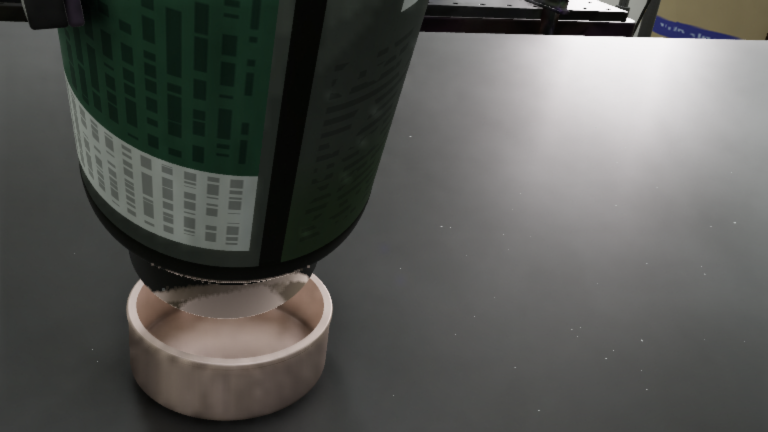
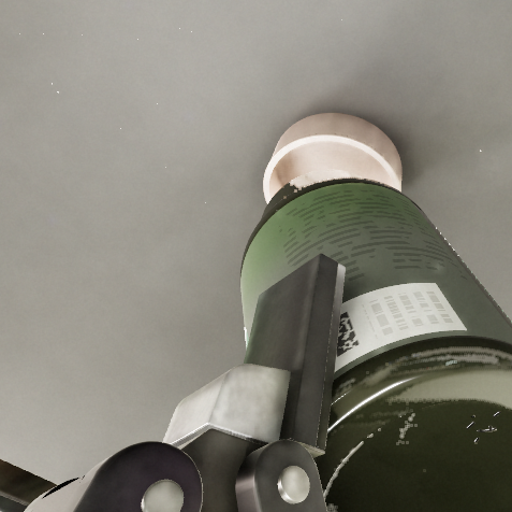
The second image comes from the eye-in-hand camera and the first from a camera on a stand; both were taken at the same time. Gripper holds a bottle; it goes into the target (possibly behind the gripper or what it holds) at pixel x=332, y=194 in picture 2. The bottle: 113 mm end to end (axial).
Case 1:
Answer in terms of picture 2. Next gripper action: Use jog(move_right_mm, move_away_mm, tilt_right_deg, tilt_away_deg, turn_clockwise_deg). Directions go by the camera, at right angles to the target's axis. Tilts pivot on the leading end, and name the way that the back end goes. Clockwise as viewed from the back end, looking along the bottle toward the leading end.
jog(-0.4, -2.1, -15, 18, 0)
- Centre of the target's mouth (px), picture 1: (232, 301)
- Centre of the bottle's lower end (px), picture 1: (226, 238)
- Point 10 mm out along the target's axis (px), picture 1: (233, 269)
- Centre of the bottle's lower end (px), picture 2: (325, 230)
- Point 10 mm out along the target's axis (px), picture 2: (328, 211)
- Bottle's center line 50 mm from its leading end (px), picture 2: (357, 308)
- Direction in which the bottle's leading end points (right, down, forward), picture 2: [-0.27, -0.40, 0.88]
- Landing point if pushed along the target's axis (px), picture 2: (332, 199)
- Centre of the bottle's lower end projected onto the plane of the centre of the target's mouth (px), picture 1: (225, 299)
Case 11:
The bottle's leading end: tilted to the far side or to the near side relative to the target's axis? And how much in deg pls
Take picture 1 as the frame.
Far side, 23°
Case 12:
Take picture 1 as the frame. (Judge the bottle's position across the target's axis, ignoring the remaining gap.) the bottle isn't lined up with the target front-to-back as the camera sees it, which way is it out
back, away from the camera
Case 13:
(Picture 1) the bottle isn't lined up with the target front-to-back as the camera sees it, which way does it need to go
forward, toward the camera
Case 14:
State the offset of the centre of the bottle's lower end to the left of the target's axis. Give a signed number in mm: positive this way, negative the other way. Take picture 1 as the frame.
1.8
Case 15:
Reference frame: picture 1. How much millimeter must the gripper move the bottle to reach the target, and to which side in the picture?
1.8 mm to the right
